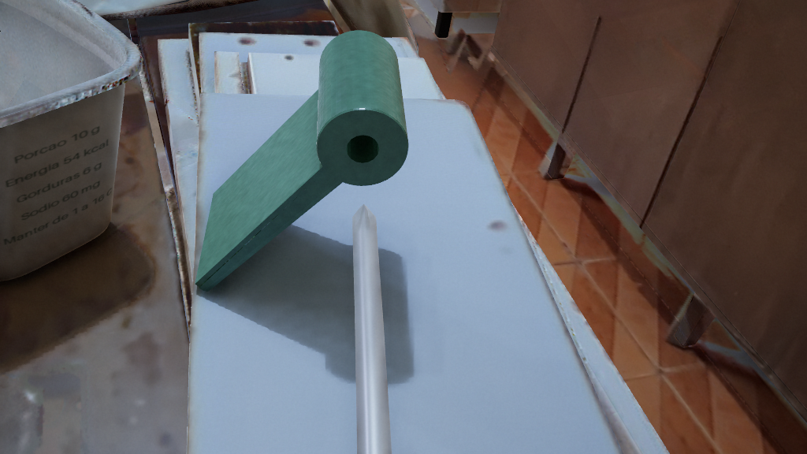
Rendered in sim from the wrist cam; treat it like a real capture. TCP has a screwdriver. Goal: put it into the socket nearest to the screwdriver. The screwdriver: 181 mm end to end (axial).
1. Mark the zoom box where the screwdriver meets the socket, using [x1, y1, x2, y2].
[220, 90, 460, 330]
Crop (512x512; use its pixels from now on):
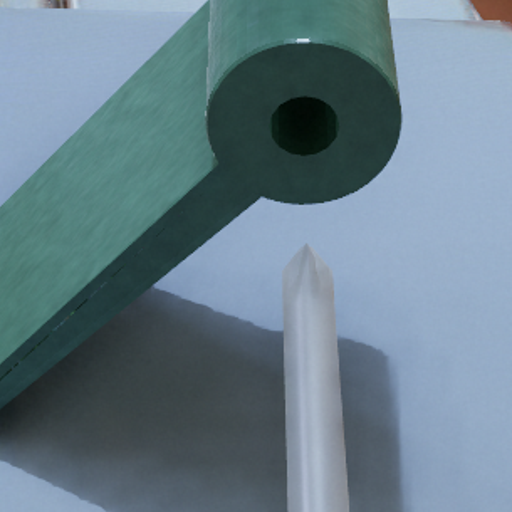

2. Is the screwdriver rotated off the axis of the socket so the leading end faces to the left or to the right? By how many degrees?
0 degrees

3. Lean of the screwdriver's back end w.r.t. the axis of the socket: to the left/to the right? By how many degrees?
0 degrees

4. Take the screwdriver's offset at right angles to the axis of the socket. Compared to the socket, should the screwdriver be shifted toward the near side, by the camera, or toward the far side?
Toward the far side, 1.7 mm.

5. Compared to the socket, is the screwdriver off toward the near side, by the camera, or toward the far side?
Toward the near side, 1.7 mm.

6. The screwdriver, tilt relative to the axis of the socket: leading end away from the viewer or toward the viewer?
Away

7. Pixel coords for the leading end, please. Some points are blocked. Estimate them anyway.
[306, 246]

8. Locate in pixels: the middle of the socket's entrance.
[304, 126]

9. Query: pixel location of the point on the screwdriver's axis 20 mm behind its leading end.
[311, 365]

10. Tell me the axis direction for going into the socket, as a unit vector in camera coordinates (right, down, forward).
[-0.06, -0.63, 0.78]

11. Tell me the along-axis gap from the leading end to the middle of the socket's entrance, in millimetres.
23.9

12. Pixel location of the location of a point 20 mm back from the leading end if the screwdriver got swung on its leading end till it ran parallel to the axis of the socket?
[312, 381]

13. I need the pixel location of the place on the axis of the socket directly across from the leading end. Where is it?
[310, 259]

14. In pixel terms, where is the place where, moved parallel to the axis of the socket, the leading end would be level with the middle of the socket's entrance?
[300, 113]
